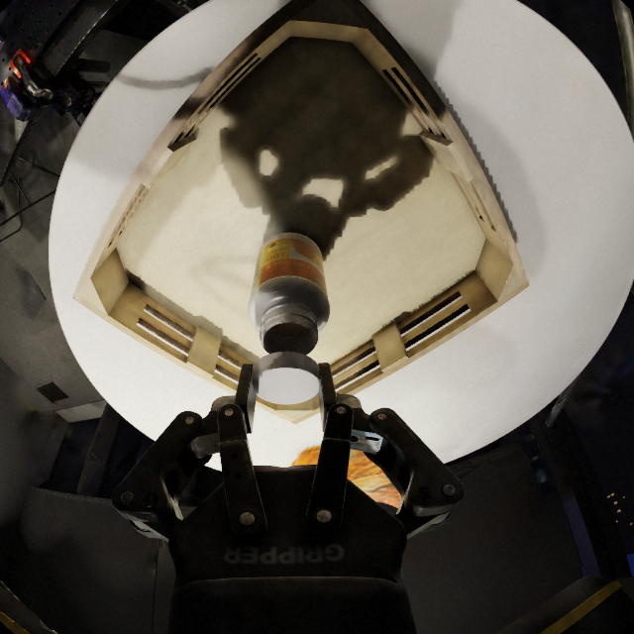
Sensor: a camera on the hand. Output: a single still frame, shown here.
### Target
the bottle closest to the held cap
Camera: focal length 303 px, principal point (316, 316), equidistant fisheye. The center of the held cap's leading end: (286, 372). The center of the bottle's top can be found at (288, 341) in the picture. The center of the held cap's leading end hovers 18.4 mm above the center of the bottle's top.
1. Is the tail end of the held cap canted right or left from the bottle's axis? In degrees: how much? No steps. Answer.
Right, 0.5°
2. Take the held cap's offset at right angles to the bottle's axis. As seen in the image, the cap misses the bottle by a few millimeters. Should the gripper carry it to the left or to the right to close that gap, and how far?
To the right, 1.6 mm
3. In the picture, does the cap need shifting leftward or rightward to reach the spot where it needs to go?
It needs shifting rightward.
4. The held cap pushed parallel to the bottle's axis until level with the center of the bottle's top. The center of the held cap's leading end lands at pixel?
(286, 350)
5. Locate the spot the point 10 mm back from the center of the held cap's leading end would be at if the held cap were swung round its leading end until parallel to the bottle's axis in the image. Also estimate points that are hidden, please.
(286, 386)
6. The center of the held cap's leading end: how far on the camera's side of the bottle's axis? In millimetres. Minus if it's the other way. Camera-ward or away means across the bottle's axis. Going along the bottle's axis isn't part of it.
-8.0
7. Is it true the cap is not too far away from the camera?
No
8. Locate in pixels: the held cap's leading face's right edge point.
(319, 372)
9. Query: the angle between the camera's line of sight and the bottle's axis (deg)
46.1°
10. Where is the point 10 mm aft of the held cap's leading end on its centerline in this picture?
(286, 386)
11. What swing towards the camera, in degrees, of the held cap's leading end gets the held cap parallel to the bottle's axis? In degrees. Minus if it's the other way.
-2.7
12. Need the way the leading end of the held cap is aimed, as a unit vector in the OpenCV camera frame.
[-0.07, -0.70, 0.71]
